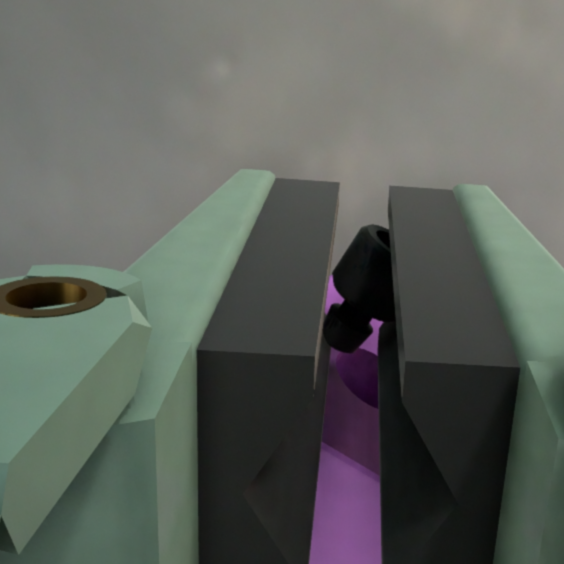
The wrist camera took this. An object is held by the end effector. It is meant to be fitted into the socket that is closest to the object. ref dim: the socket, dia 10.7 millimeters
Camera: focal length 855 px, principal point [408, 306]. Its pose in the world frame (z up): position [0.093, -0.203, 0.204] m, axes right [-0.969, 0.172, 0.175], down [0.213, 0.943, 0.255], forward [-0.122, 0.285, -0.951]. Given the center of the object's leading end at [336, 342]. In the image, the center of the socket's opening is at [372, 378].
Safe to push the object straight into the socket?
No. Tilt the object's back end 4° right and 9° towards the camera, pivoting on its leading end. Shift the object 6 mm right and 4 mm away from the camera. Then push it straight in.

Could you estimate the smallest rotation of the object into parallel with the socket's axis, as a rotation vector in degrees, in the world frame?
[-7, 6, -1]

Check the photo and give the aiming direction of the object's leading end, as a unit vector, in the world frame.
[0.66, 0.73, -0.18]

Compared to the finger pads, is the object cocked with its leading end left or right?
left

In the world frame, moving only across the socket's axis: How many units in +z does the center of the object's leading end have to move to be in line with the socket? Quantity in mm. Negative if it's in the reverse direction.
-2

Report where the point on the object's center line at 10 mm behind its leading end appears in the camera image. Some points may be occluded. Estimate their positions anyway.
[380, 276]

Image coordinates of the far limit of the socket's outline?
[385, 360]

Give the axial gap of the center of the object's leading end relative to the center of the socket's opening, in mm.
3 mm

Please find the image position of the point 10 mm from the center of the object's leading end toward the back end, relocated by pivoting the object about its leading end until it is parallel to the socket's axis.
[381, 283]

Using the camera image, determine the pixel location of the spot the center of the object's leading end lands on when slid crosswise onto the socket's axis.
[386, 361]
